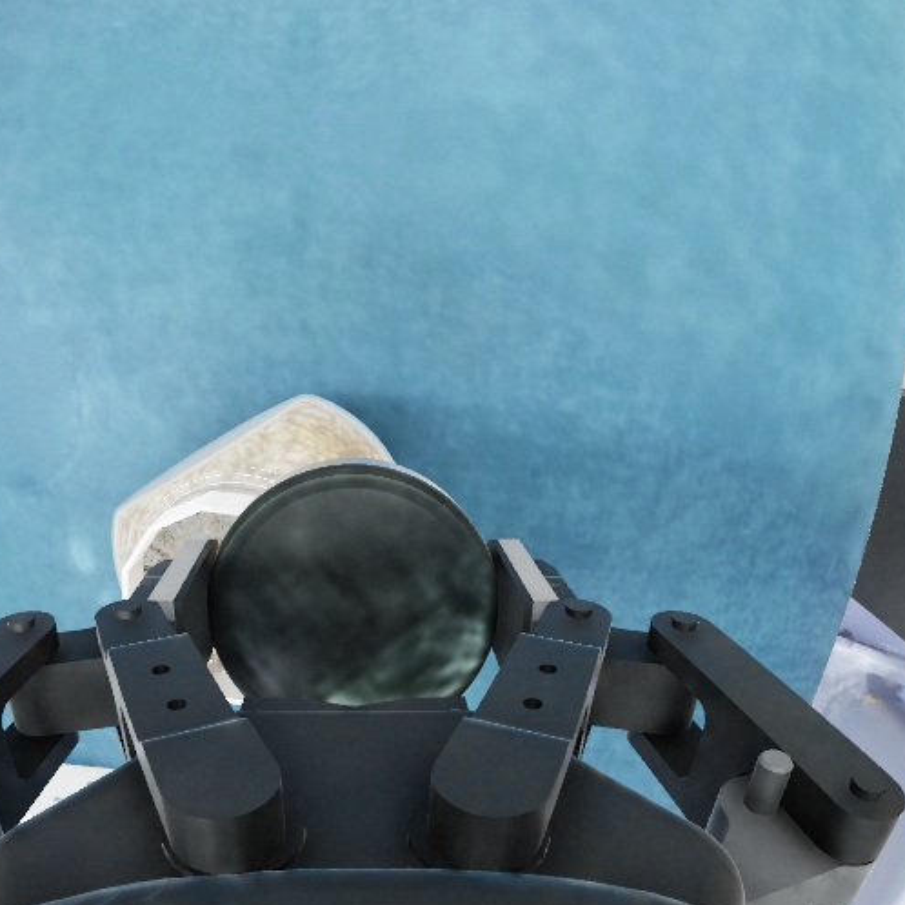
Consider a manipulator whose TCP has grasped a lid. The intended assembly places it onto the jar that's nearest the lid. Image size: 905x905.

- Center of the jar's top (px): (224, 612)
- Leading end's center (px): (352, 593)
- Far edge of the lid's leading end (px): (309, 708)
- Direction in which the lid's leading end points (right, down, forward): [-0.02, -0.22, 0.98]
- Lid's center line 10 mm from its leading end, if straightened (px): (349, 612)
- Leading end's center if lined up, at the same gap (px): (218, 624)
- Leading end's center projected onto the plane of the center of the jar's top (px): (354, 582)
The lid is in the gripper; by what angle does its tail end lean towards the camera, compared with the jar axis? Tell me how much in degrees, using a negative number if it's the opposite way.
9
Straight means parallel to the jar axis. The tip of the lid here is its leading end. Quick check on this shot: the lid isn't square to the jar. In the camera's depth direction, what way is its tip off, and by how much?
Away from the camera, 9°
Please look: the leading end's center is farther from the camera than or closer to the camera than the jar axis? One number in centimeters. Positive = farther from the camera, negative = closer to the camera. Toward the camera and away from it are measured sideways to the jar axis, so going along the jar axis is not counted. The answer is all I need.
-2.0
